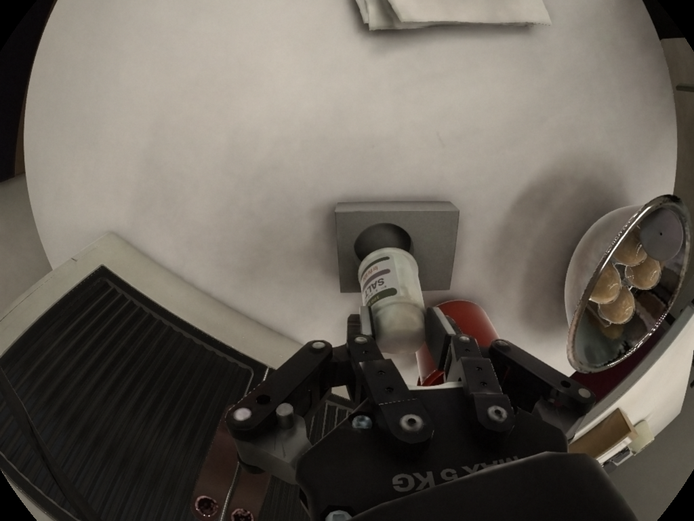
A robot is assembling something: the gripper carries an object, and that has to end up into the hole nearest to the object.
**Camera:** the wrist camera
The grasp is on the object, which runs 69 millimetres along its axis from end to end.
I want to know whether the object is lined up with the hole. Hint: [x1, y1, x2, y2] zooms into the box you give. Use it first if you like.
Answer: [280, 140, 500, 360]
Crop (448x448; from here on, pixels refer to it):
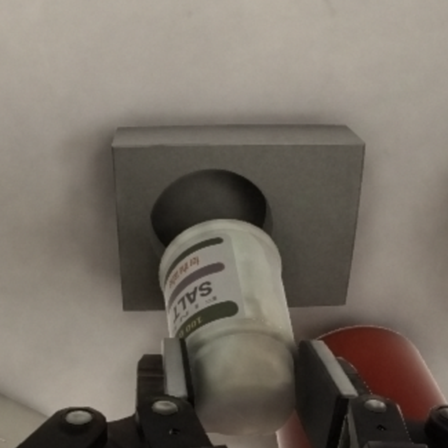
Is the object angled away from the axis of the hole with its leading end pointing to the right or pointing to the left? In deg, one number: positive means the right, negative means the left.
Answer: -1
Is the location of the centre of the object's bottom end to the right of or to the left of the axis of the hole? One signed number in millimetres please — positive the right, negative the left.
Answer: 0.6
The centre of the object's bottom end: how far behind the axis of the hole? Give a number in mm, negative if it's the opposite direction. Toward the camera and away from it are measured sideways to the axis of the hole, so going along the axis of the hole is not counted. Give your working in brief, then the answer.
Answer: Leading end at (219, 269), hole at (211, 228)
Gap along the axis ≈ 6.0 mm
Pushed straight in, it lands at (218, 261)
Its miss has a component of 34.1 px away from the viewer
Scale that way ≈ 2.41 px/mm
Offset = 34.1 / 2.41 = 14.1 mm
Final answer: 14.1
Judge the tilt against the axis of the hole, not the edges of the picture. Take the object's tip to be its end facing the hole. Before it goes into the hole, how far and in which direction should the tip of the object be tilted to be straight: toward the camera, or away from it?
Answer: 8° away from the camera
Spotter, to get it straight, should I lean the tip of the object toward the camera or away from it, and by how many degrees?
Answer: Away from the camera, 8°
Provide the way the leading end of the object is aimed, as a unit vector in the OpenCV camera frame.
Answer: [-0.01, -0.57, 0.82]
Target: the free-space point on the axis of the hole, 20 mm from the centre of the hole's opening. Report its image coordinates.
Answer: (215, 253)
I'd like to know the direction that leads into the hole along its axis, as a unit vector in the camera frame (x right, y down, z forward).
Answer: [0.05, -0.45, 0.89]
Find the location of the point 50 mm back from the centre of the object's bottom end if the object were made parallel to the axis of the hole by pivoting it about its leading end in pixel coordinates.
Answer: (233, 353)
